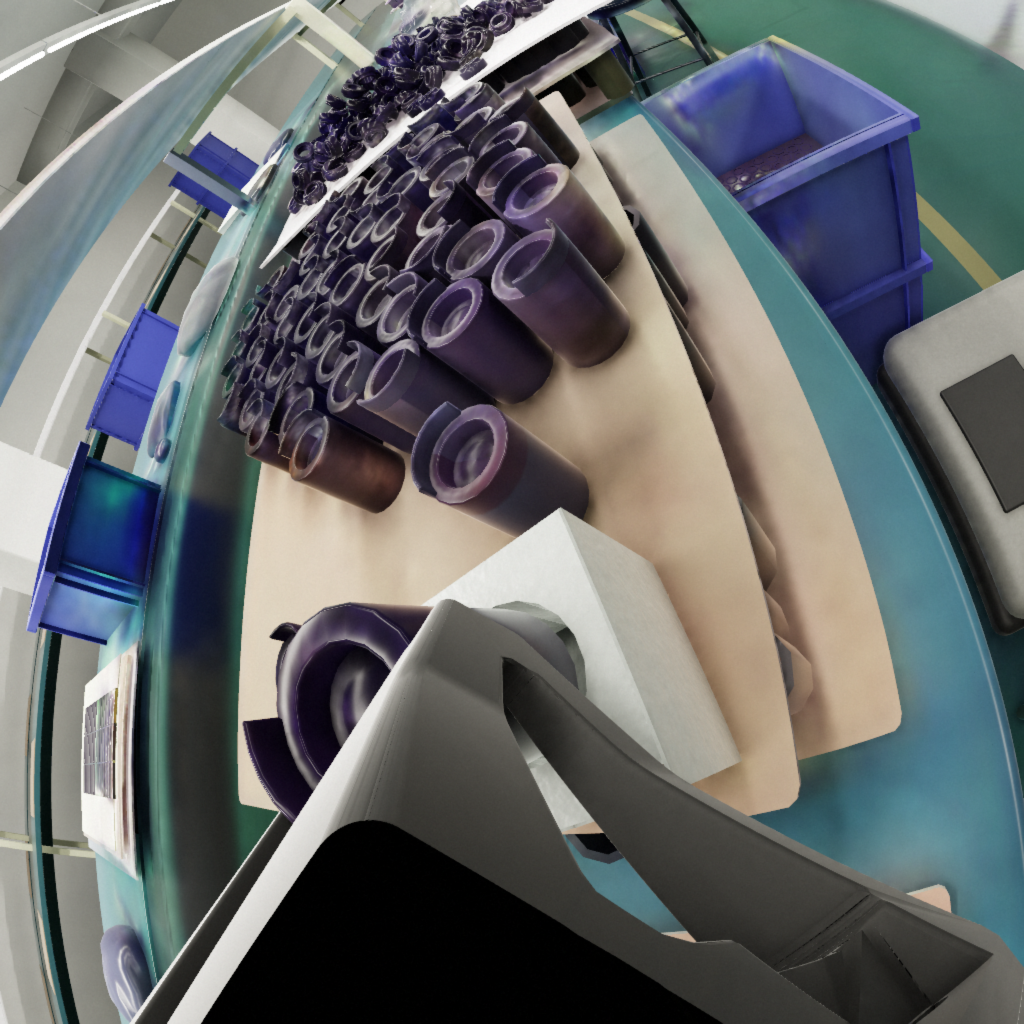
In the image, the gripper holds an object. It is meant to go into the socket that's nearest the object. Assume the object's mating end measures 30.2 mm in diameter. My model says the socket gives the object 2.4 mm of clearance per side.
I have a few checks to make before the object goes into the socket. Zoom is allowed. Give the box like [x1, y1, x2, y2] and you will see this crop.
[100, 350, 700, 950]
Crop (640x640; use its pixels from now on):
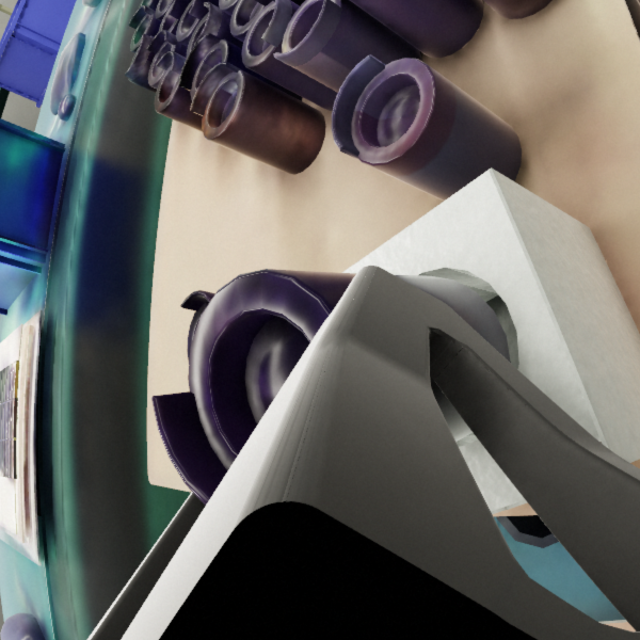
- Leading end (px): [432, 359]
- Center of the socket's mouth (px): [436, 358]
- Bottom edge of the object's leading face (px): [430, 438]
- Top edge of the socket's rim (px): [446, 267]
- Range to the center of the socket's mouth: 10.9 cm
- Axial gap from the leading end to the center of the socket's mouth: 3.8 mm
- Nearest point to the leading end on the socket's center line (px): [424, 357]
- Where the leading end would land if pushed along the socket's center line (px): [445, 360]

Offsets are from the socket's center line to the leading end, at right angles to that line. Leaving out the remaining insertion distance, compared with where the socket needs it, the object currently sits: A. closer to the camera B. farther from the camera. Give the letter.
A

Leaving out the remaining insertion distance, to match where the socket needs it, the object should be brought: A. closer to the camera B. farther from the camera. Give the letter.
B

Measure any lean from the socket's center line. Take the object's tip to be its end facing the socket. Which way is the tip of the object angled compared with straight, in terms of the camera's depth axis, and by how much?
Away from the camera, 10°

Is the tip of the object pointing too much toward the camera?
No

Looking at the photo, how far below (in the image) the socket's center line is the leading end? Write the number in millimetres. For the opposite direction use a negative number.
0.2

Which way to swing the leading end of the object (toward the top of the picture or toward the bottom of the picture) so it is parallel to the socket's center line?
Down
